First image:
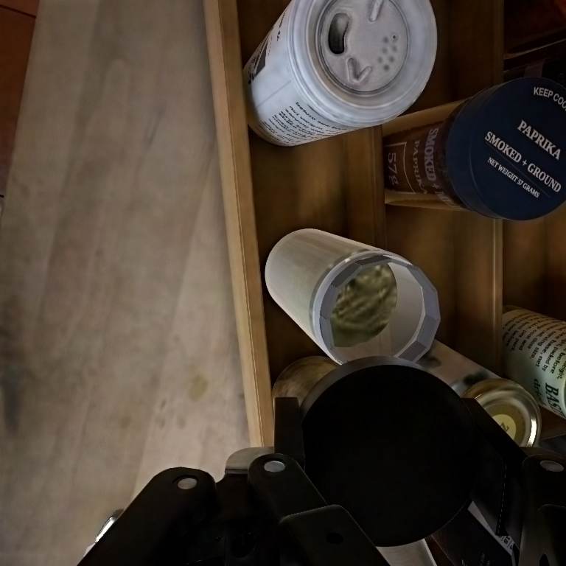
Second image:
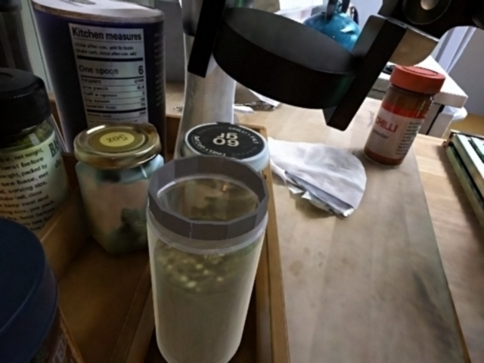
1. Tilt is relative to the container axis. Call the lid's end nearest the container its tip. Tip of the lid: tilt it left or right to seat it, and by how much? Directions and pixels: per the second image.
Right by 10°
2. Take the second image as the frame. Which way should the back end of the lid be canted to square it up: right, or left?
It should be canted left.
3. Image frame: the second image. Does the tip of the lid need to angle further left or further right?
Further right
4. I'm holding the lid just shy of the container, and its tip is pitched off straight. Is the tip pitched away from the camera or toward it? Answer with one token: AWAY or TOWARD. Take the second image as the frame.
AWAY
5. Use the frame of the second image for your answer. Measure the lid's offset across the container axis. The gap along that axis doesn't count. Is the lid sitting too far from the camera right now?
Yes
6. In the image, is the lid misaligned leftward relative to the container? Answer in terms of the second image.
No
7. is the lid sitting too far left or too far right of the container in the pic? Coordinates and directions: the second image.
too far right
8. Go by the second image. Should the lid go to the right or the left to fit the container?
It should go to the left.
